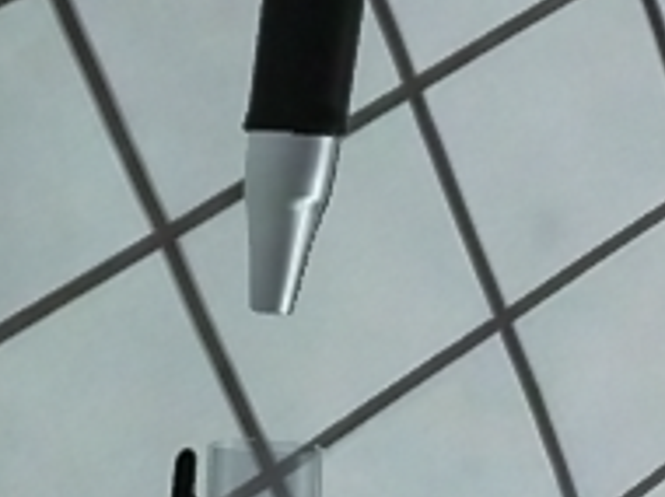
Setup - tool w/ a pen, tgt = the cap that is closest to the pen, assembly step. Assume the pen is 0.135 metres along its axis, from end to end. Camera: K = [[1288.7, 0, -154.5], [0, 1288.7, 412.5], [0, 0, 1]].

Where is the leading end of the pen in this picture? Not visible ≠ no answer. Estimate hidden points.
(270, 314)

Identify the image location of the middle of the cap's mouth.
(264, 446)

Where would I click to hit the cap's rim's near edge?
(264, 451)

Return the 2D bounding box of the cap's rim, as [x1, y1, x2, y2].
[211, 439, 319, 452]

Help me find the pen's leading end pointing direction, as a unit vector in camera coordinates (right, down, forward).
[-0.07, 0.98, 0.19]

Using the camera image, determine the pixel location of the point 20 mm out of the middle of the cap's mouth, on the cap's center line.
(275, 216)

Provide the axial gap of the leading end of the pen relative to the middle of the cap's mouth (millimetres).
12 mm

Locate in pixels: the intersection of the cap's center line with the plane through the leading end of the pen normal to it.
(270, 314)

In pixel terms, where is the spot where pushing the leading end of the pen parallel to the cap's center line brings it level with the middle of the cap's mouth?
(264, 446)

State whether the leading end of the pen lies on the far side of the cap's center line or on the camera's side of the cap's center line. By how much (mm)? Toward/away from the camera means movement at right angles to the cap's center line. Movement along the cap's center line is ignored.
Hard to tell from this view: probably between 7 mm to the camera's side and 5 mm to the far side. I'd look again from closer, or from another side.

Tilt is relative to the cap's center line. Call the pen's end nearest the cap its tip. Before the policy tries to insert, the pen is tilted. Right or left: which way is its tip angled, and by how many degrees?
Left, 5 degrees

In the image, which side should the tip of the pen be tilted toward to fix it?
Right
